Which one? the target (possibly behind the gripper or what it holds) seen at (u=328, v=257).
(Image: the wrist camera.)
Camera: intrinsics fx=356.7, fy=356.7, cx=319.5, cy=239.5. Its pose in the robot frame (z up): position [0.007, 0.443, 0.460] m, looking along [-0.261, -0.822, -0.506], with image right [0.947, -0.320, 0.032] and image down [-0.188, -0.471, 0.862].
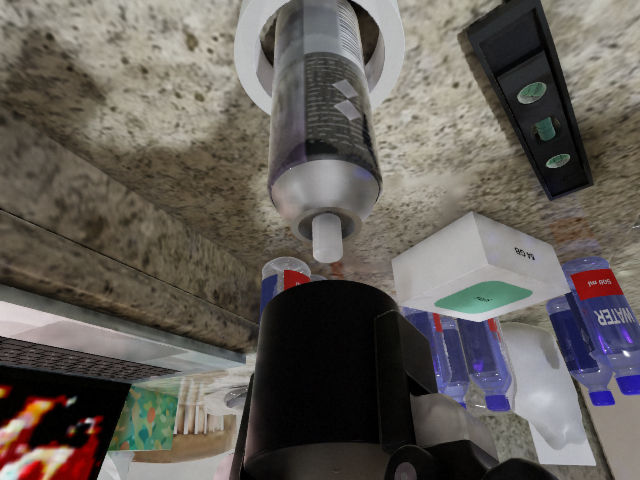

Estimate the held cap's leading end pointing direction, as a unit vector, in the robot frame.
[-0.07, -0.25, -0.97]
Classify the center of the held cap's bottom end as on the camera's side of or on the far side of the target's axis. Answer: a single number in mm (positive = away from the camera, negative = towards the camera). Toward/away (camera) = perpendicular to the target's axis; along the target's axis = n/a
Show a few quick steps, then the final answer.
Leading end at [330, 322], target at [328, 257]
Gap along the axis ≈ 25.5 mm
Pushed straight on, it lands at [327, 261]
Its miss has a component of 3.8 px away from the camera
Scale that way ≈ 1.14 px/mm
Offset = 3.8 / 1.14 = 3.3 mm
So: 3.3
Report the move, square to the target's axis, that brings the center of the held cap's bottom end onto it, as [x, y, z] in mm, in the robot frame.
[1.2, 3.2, 0.0]
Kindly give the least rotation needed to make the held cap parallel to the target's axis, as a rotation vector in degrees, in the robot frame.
[15, -4, 0]
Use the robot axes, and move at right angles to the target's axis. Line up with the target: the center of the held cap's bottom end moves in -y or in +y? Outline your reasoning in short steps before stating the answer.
Move right ≈ 0.2 mm, along [0.96, -0.28, 0.00]
Move away from the camera ≈ -3.4 mm, along [-0.28, -0.96, 0.00]
y: 0.2 × -0.28 + -3.4 × -0.96 = 3.2 mm
So: +y
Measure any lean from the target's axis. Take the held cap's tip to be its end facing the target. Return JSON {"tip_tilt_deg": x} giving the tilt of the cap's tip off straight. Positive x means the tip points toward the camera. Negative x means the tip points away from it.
{"tip_tilt_deg": -15}
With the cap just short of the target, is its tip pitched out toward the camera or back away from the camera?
Back away from the camera
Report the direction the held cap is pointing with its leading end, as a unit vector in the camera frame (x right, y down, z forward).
[-0.01, -0.70, 0.71]
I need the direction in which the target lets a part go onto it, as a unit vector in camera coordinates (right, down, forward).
[-0.03, -0.86, 0.51]
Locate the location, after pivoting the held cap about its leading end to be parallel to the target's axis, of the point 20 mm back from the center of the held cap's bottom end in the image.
[333, 379]
